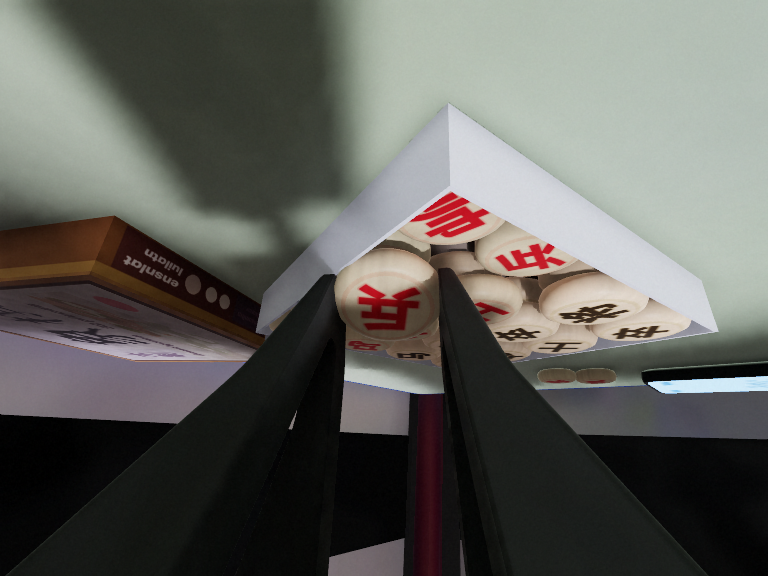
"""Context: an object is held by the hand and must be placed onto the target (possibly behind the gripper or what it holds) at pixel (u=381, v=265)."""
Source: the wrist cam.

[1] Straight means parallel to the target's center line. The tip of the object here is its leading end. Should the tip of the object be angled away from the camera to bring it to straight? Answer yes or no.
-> no
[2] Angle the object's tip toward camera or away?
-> toward
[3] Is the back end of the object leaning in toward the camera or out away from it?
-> toward
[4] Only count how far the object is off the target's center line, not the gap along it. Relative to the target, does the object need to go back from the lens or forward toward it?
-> Back from the lens, 4.5 mm.
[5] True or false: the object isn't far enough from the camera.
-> True
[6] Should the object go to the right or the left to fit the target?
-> It should go to the left.
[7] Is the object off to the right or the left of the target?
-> It's off to the right.
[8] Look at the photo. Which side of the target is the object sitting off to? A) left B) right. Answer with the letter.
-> B
